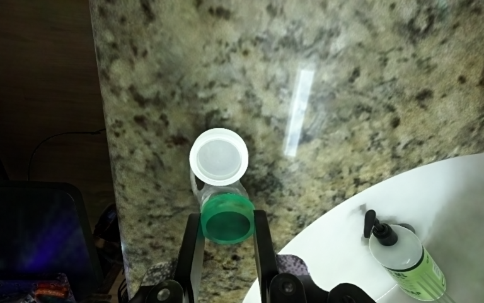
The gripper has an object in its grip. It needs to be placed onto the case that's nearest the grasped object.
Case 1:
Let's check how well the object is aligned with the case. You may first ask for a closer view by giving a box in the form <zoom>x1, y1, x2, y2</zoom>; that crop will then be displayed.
<zoom>180, 140, 300, 260</zoom>
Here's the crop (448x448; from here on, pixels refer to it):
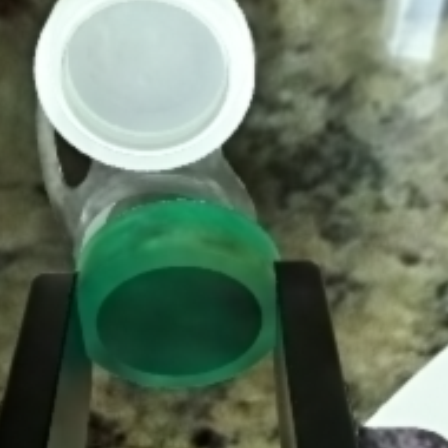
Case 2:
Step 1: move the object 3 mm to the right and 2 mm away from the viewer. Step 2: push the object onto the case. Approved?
Not yet. That move goes the wrong way. Tilt the object's tail end 2 deg to the left and 9 deg toward the viewer, pivoting on its leading end. Shift the object 3 mm to the left and 2 mm away from the viewer. Then push it straight on.
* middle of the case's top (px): (158, 257)
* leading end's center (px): (179, 274)
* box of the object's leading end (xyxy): [77, 198, 280, 339]
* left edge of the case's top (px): (72, 254)
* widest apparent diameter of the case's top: 170 px
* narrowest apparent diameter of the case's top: 137 px
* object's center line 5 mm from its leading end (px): (179, 300)
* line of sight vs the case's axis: 39 deg
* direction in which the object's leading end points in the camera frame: [-0.06, -0.52, 0.85]
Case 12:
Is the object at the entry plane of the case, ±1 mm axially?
no
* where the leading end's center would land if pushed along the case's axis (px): (180, 249)
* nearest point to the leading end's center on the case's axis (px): (156, 282)
